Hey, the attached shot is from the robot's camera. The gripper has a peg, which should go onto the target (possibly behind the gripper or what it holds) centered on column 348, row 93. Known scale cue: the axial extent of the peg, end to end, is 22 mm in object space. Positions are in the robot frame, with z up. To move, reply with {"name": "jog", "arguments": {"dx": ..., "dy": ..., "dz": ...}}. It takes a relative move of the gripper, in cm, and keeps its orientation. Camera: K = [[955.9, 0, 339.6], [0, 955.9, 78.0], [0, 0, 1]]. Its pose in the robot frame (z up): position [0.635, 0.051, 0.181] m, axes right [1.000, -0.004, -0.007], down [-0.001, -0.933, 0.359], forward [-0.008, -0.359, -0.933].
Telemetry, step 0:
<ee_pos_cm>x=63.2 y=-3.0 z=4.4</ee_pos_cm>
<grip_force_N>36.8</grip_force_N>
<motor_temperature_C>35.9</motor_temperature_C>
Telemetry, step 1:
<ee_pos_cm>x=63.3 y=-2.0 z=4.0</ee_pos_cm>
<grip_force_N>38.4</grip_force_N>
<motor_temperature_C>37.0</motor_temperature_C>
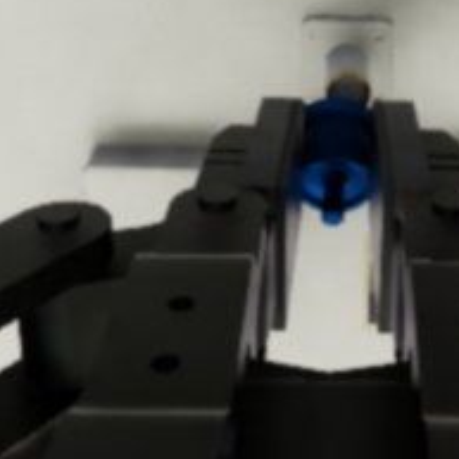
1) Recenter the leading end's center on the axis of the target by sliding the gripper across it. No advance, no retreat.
{"name": "jog", "arguments": {"dx": 0.2, "dy": 0.4, "dz": 0.0}}
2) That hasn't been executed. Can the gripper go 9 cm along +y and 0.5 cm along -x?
{"name": "jog", "arguments": {"dx": -0.5, "dy": 9.0, "dz": 0.0}}
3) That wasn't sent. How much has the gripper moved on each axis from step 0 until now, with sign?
x=0.1 y=1.0 z=-0.4
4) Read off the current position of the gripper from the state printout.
x=63.3 y=-2.0 z=4.0
